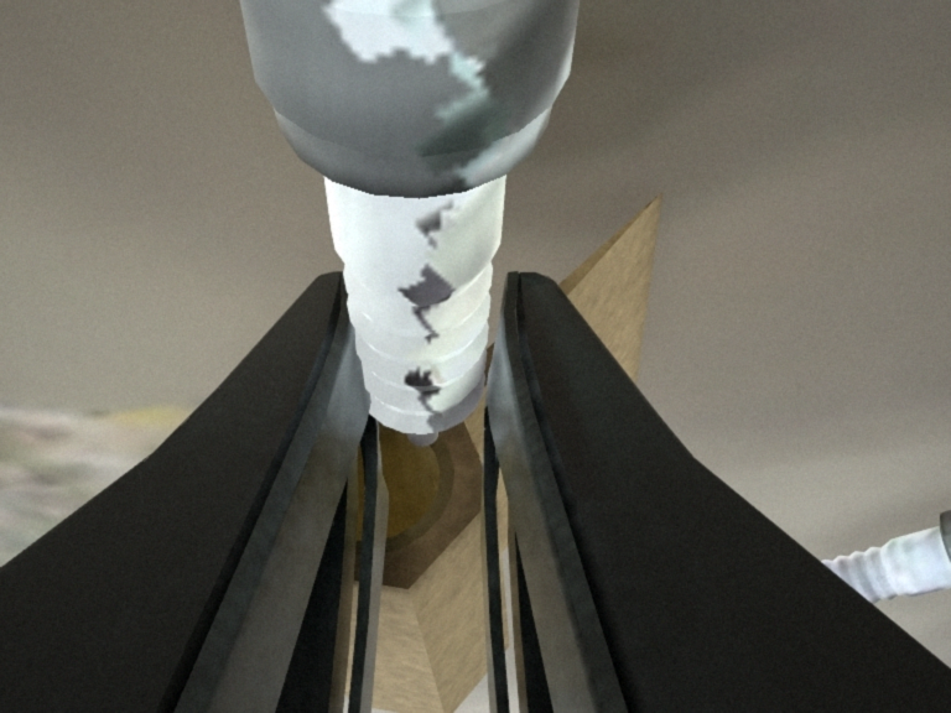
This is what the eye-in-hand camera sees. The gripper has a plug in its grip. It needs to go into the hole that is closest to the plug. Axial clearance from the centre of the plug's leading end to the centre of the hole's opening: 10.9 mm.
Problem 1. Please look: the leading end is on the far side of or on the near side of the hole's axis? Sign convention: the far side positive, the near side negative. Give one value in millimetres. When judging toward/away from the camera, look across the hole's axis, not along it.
-2.8
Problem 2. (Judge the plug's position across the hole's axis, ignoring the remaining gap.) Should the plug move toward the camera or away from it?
away
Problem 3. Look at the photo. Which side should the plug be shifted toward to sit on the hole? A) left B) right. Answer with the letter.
A
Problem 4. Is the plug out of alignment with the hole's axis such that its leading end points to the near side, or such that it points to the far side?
far side
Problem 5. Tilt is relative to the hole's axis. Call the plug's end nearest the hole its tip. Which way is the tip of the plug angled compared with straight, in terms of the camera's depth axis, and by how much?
Away from the camera, 2°
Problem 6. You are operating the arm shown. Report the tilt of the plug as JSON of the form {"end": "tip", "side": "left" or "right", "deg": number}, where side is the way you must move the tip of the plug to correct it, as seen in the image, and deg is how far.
{"end": "tip", "side": "right", "deg": 5}
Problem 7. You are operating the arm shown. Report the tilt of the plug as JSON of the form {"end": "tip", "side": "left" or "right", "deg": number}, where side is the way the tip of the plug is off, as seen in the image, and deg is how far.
{"end": "tip", "side": "left", "deg": 5}
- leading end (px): (422, 432)
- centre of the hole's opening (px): (372, 478)
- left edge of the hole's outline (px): (305, 495)
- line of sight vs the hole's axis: 30°
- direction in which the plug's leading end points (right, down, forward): [-0.03, 0.57, 0.82]
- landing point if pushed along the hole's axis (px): (433, 487)
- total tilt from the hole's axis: 5°
